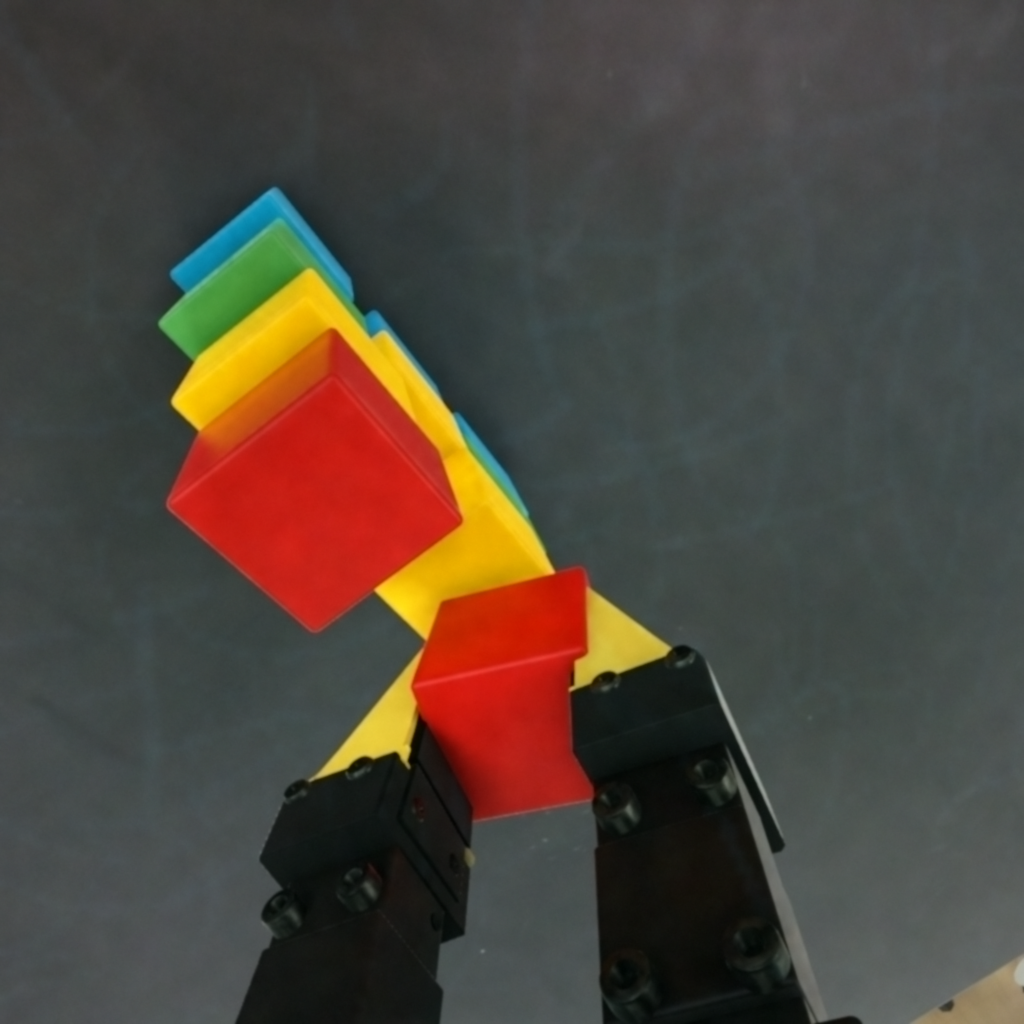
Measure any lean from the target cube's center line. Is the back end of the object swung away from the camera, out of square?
No
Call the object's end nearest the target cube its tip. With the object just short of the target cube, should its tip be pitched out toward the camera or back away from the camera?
Out toward the camera
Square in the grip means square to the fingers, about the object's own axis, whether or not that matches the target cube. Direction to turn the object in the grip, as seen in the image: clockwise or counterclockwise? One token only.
counterclockwise
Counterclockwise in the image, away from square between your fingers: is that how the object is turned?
No
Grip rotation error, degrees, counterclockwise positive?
-8°
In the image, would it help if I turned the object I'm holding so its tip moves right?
No
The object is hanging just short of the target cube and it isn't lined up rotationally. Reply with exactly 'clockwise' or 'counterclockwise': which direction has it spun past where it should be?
clockwise
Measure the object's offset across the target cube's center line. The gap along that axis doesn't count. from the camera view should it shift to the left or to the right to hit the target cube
to the left
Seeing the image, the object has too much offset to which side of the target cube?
The right
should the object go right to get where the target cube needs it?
no
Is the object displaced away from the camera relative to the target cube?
Yes
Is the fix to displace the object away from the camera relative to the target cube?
No
